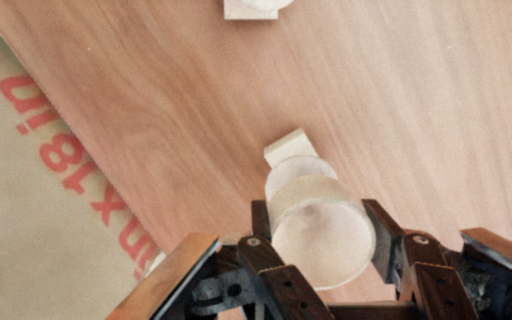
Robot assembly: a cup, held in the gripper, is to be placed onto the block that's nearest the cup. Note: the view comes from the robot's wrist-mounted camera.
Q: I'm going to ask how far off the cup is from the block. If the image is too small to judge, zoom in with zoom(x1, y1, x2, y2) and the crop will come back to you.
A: zoom(210, 120, 380, 290)
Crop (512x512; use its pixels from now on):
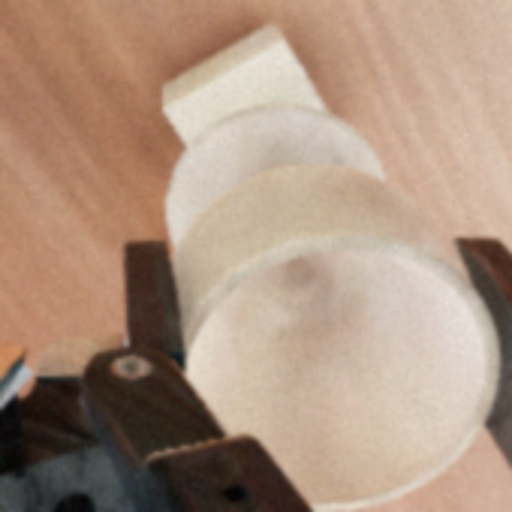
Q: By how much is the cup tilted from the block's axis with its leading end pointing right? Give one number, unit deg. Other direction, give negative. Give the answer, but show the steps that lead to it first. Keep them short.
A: Leading end at (274, 201)
50 mm back along its center line: (325, 352)
If it were straight, that would be at (316, 352)
The difference has a component of 8.6 px right
At about 6.89 px/mm, that's 8.6 / 6.89 = 1.2 mm
Its back end leans asin(1.2 / 50) = 1° that way, so its leading end points left
So: -1
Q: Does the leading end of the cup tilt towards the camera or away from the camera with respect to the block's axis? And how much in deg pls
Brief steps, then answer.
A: If it were straight, the cup would be seen about 27° from end-on
It's seen about 28° from end-on
Its back end leans 28 - 27 = 1° away from the camera, so its leading end points towards the camera
So: 1° towards
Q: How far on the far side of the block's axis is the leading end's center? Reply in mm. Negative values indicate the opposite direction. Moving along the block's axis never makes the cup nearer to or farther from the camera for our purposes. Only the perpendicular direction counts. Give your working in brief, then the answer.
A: Leading end at (274, 201), block at (255, 130)
Gap along the axis ≈ 24.8 mm
Pushed straight on, it lands at (260, 150)
Its miss has a component of 20.1 px away from the camera
Scale that way ≈ 4.32 px/mm
Offset = 20.1 / 4.32 = 4.7 mm
So: 4.7
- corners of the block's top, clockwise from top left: (160, 110), (282, 39), (349, 151), (230, 216)
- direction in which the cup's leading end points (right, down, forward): [-0.03, -0.37, 0.93]
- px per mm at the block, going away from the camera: 4.4
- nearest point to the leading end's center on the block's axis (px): (269, 180)
